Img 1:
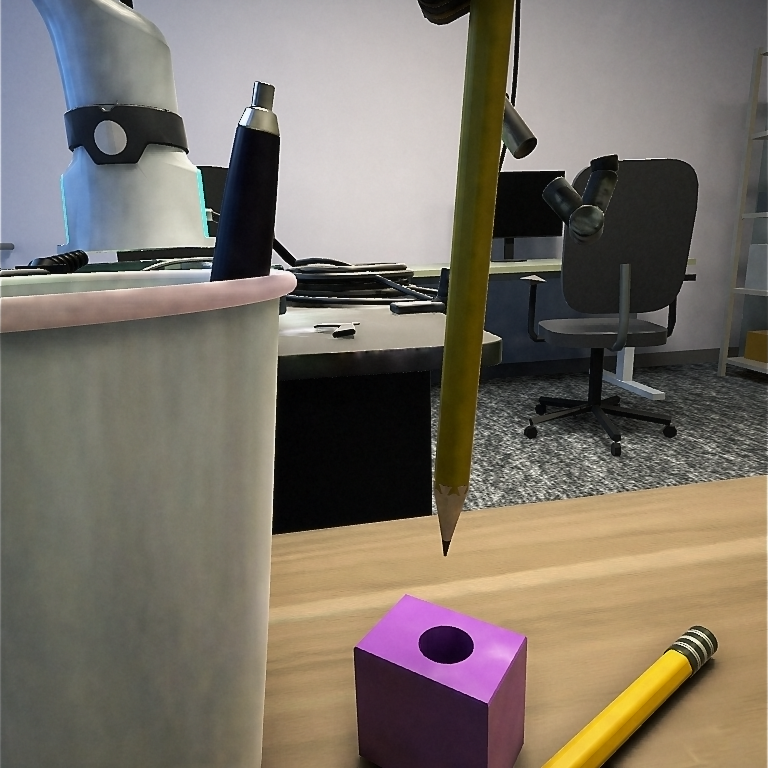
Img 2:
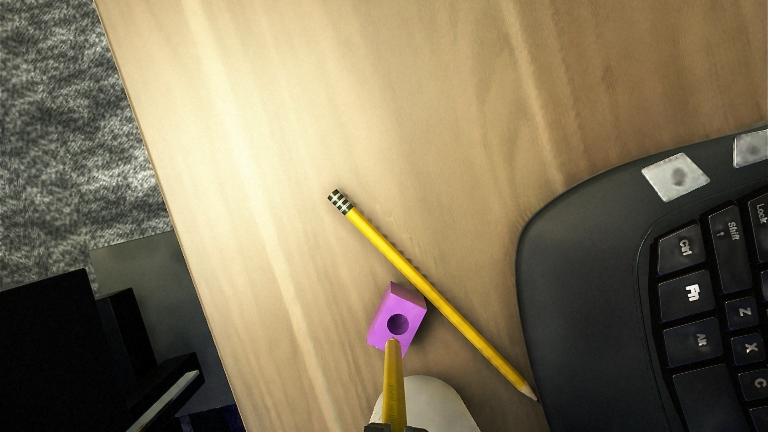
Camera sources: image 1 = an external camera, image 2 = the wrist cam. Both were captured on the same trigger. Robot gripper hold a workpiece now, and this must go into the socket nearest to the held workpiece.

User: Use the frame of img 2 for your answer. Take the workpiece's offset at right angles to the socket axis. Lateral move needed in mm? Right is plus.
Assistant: 2.8 mm
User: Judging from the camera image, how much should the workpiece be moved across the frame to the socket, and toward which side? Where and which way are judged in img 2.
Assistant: 2.8 mm toward the right
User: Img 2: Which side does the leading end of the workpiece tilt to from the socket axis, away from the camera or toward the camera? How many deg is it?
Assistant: Away, 5 degrees
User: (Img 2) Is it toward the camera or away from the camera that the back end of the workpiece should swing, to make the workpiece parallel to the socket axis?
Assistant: Away
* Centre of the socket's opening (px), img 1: (445, 643)
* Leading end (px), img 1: (445, 555)
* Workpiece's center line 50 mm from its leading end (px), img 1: (464, 321)
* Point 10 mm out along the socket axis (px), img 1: (445, 603)
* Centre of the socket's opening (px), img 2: (397, 324)
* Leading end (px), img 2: (393, 337)
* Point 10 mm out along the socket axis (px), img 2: (398, 330)
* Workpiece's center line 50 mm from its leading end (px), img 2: (393, 370)
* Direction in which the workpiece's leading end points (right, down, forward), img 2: [0.02, 0.00, 1.00]
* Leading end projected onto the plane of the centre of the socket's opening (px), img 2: (392, 324)
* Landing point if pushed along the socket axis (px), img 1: (445, 635)
